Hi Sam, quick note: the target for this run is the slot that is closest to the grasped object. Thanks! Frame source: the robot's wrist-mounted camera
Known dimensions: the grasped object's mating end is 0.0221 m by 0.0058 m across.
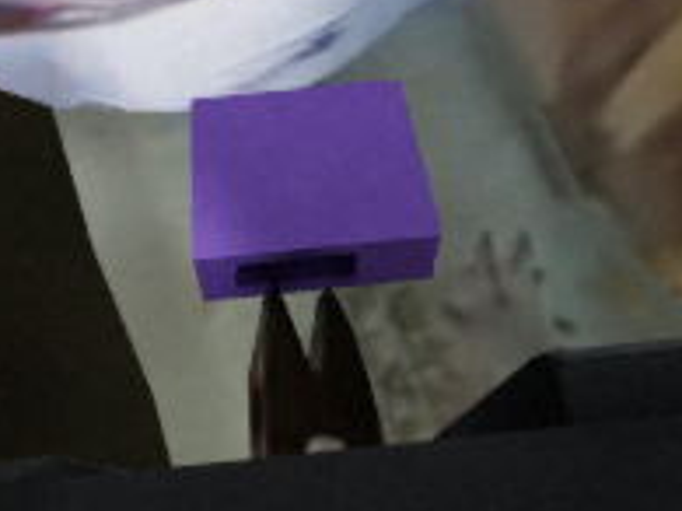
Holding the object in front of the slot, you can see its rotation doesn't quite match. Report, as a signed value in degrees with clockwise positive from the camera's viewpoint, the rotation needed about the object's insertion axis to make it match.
-24.3 degrees
